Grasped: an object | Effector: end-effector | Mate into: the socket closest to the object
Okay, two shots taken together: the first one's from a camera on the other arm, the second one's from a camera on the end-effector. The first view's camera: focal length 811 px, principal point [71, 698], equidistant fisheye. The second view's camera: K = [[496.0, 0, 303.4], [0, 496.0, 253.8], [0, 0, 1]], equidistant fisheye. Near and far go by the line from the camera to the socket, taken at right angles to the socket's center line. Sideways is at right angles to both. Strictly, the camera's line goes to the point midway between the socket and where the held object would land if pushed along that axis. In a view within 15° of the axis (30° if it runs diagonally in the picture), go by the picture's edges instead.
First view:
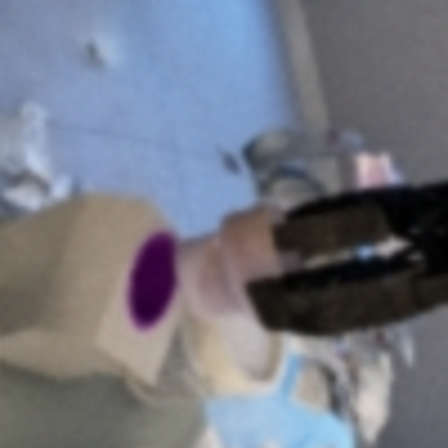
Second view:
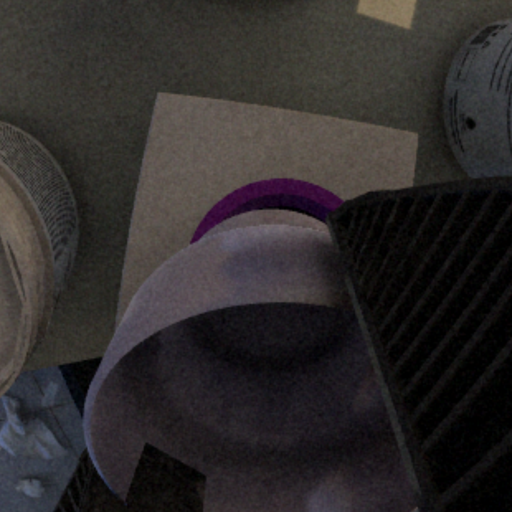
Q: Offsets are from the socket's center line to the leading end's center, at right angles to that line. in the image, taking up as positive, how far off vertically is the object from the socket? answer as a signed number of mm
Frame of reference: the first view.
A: +3.9 mm
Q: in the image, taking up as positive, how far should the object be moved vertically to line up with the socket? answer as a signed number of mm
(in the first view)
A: -3.9 mm
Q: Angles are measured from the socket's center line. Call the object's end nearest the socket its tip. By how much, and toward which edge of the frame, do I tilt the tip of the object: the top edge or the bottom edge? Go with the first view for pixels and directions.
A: 28° toward the top edge
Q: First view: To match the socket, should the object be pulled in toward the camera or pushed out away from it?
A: Pulled in
